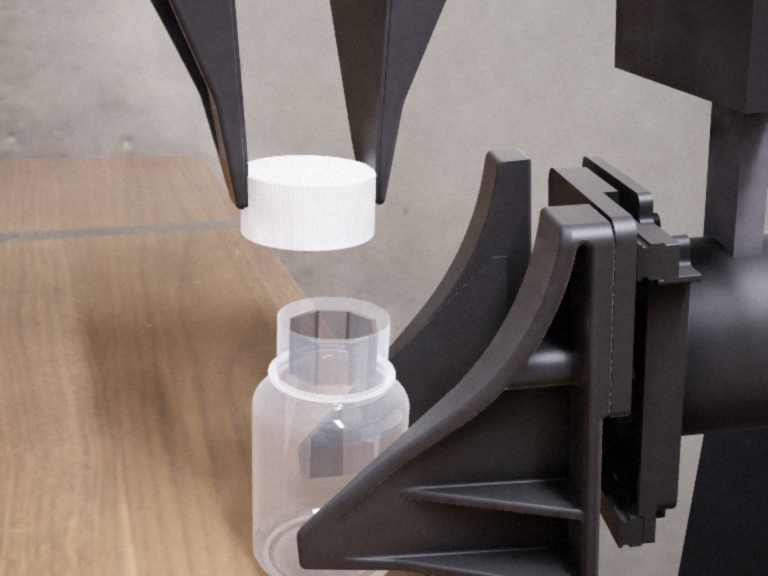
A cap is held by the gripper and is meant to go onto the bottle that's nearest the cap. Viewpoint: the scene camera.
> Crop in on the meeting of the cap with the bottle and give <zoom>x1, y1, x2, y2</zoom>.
<zoom>150, 130, 400, 380</zoom>
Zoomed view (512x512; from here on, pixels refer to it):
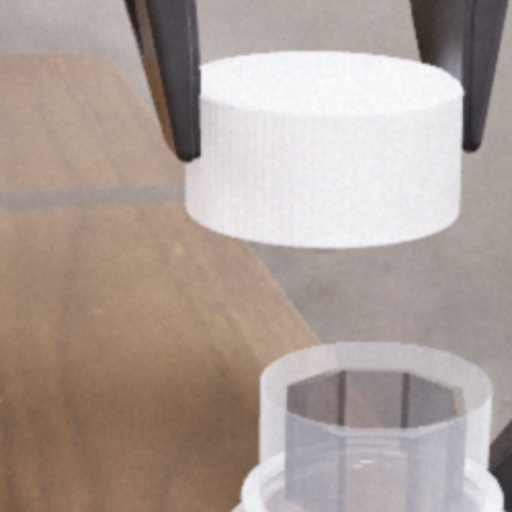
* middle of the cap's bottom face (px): (323, 207)
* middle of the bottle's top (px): (375, 400)
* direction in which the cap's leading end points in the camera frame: [-0.04, 0.94, 0.34]
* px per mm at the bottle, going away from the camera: 2.8
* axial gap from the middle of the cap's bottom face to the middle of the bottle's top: 25 mm
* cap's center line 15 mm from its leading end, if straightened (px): (324, 100)
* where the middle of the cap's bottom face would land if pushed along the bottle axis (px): (321, 379)
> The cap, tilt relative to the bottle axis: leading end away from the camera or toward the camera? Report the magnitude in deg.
0 deg
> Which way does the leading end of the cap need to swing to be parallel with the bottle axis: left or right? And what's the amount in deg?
0 deg
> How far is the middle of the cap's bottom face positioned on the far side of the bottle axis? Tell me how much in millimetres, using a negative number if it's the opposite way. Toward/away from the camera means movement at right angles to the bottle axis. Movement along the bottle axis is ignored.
7
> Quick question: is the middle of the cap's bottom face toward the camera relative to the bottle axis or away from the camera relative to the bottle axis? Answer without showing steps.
away
